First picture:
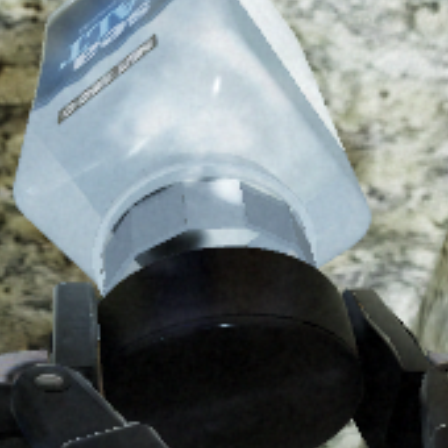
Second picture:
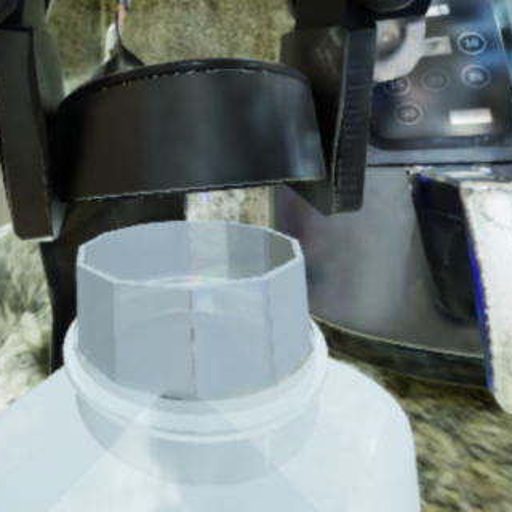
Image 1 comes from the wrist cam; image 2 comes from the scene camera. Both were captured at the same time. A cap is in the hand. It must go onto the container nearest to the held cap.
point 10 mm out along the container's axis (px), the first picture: (217, 342)
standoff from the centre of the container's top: 0.0119 m
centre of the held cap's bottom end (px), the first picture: (218, 336)
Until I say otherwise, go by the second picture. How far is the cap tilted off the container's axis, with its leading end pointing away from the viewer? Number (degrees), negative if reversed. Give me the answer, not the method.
-7.8
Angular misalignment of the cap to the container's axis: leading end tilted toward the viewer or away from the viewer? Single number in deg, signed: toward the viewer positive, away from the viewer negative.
7.8
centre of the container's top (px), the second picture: (185, 243)
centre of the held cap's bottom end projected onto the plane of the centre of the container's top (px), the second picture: (191, 247)
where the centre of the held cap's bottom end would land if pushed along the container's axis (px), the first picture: (213, 298)
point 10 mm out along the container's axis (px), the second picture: (183, 198)
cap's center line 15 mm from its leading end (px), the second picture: (181, 126)
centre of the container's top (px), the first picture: (213, 311)
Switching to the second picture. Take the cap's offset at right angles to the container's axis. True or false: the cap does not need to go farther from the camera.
False
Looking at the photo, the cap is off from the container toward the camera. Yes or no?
Yes
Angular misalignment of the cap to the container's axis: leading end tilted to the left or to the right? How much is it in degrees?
right, 3.0°
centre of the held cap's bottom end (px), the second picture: (188, 192)
